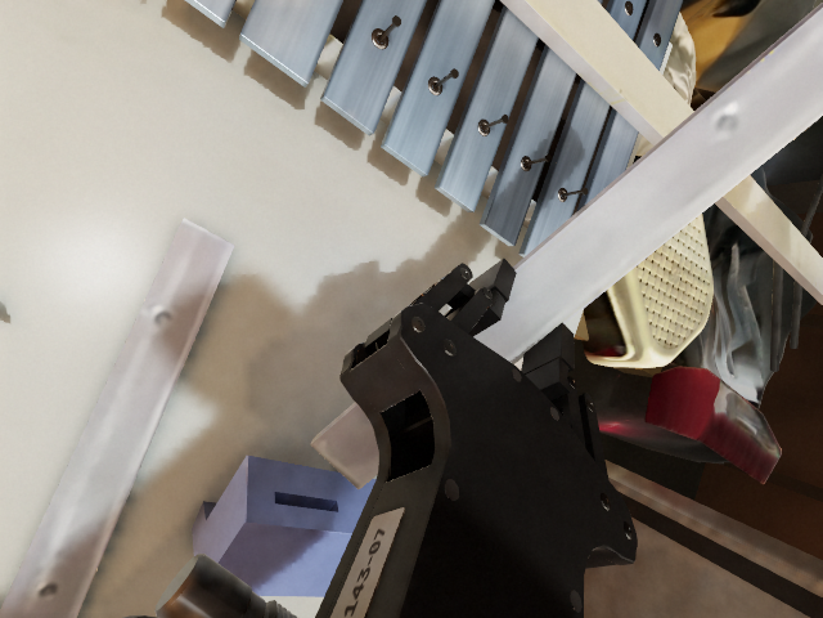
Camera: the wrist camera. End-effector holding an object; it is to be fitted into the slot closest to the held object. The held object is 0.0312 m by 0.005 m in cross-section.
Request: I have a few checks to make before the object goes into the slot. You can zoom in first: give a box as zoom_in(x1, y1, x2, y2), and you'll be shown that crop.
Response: zoom_in(120, 208, 530, 618)
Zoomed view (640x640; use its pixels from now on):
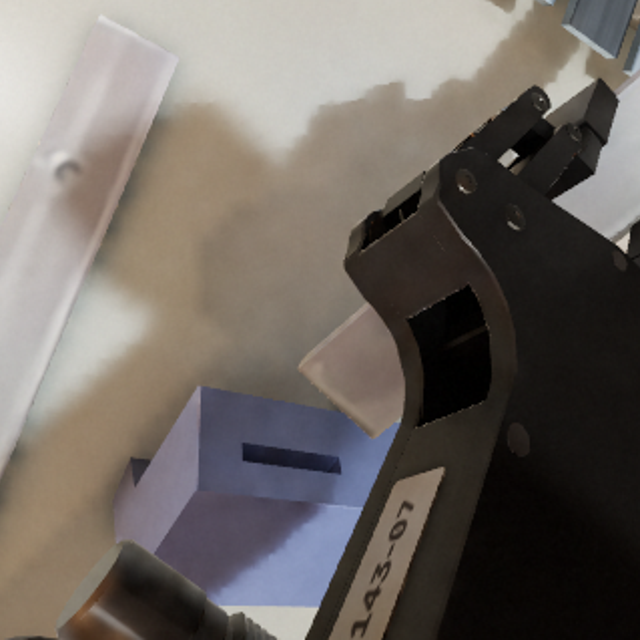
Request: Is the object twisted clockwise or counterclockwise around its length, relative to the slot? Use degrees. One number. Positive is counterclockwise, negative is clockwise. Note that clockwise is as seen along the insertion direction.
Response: -23
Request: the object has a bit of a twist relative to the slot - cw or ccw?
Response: cw
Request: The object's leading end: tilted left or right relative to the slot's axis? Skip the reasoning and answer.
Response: left
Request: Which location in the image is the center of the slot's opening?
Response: (293, 459)
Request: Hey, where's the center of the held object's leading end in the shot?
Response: (336, 401)
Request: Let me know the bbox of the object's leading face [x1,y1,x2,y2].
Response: [294, 362, 375, 440]
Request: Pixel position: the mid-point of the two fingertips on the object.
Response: (625, 161)
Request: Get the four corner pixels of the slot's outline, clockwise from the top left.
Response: (241, 442), (339, 457), (342, 474), (242, 461)
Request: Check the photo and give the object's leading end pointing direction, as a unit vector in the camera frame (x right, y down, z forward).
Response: [-0.72, 0.65, 0.25]
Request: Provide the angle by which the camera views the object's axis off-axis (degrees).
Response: 55 degrees
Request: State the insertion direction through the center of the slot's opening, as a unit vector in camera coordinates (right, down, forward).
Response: [-0.54, 0.79, 0.28]
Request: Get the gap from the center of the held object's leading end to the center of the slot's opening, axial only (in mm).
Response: 26 mm
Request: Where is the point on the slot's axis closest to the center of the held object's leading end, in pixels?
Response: (335, 400)
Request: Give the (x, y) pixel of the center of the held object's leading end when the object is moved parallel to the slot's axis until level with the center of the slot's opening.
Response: (294, 459)
